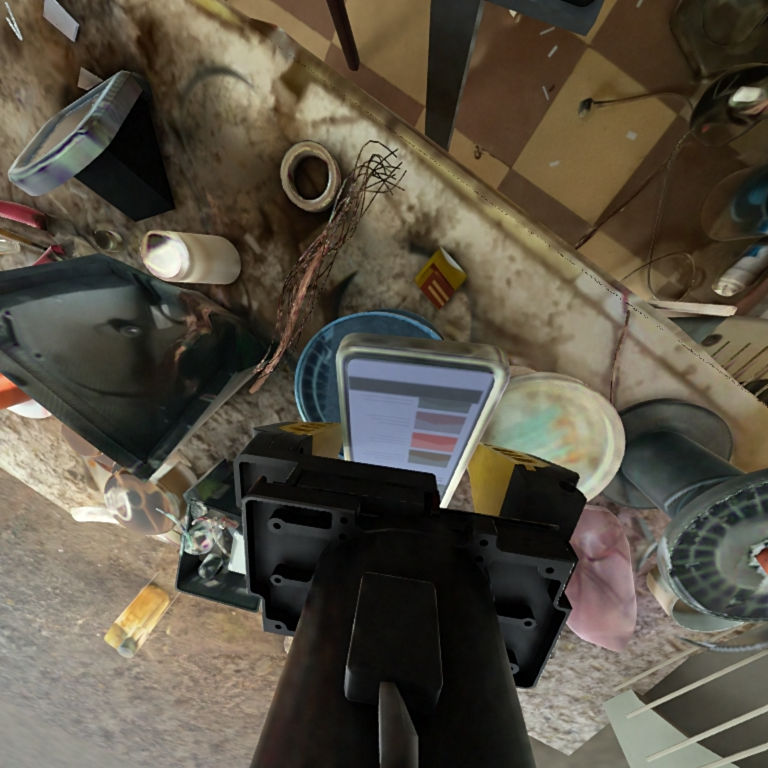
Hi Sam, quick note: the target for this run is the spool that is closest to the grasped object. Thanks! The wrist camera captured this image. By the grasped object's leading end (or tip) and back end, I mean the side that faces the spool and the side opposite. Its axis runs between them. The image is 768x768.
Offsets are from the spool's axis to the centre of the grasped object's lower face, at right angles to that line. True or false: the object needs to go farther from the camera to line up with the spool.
False

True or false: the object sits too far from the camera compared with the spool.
True

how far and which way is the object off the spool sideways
26.4 mm right

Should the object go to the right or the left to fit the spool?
It should go to the left.

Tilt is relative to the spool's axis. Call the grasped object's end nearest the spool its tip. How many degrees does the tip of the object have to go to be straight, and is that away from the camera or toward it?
26°, away from the camera

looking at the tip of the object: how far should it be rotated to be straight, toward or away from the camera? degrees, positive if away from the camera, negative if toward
+26°

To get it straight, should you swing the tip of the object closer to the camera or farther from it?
farther
